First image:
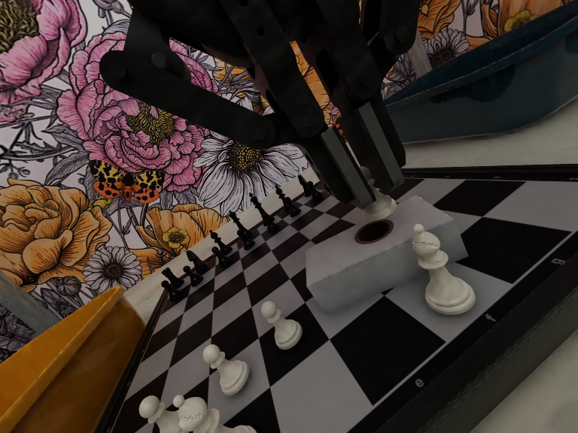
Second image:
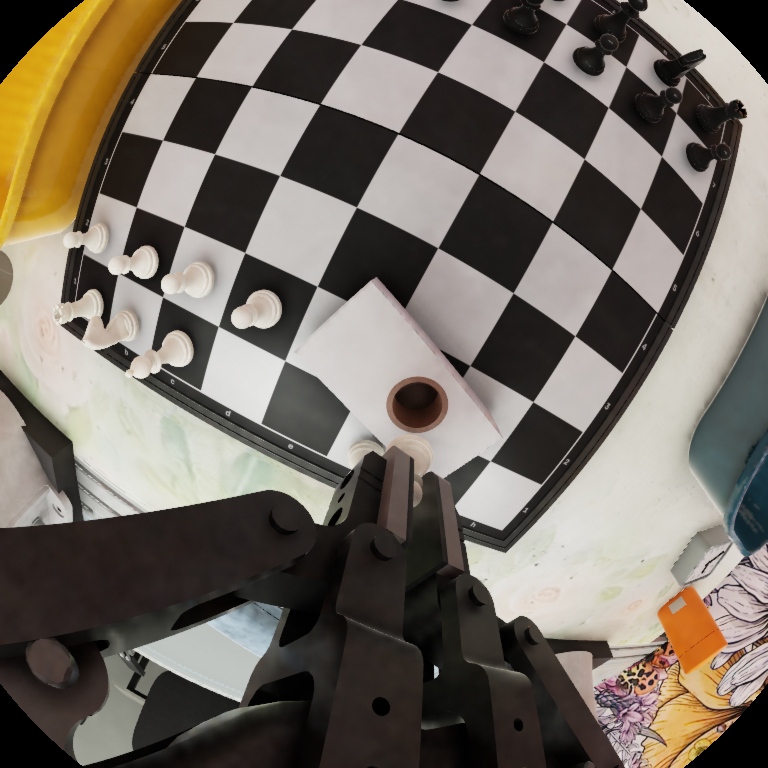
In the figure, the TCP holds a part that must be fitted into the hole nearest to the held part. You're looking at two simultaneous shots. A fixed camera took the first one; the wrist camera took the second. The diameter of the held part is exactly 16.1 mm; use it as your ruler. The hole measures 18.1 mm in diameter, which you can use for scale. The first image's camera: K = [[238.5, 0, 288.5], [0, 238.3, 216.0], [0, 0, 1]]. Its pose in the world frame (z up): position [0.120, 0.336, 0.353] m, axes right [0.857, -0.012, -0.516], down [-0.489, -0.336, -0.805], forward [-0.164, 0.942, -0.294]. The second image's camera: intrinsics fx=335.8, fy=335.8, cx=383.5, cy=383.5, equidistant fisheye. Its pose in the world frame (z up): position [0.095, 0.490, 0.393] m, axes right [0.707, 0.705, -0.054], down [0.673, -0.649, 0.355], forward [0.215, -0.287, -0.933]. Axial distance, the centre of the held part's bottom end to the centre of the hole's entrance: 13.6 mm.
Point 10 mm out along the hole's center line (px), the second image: (418, 418)
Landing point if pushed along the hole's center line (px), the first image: (391, 233)

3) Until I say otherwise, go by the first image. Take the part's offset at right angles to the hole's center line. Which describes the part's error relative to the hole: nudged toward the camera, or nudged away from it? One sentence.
It's nudged toward the camera.

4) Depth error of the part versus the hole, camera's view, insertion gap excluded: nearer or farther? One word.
nearer
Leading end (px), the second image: (409, 453)
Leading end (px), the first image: (380, 211)
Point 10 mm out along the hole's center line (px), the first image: (365, 217)

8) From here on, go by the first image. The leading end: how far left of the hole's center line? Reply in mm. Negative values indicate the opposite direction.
-8

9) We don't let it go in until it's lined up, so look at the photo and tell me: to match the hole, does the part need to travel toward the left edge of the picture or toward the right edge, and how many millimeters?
Toward the left edge, 8 mm
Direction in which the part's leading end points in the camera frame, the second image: [0.08, -0.35, 0.93]
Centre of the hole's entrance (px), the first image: (373, 231)
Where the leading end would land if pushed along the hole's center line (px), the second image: (408, 434)
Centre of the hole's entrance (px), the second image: (417, 405)

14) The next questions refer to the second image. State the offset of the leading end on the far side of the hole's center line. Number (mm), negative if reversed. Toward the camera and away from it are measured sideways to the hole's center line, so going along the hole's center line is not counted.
12

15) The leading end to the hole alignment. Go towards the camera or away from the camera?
Towards
